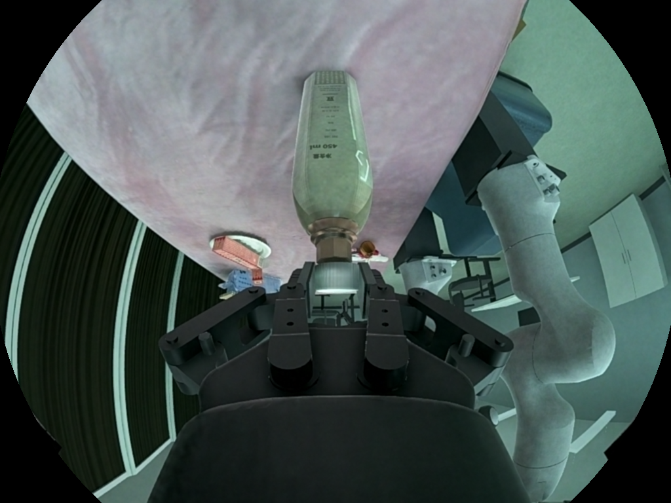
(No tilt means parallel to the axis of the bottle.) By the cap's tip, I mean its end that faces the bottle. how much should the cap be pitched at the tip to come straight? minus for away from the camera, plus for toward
-9°
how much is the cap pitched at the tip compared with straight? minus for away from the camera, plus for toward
+9°
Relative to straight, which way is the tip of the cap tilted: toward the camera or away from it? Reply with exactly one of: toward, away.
toward
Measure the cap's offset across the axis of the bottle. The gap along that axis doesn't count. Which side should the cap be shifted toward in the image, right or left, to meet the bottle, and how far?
Left, 1.7 mm
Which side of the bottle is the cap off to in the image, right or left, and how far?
Right, 1.7 mm
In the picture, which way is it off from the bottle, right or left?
right
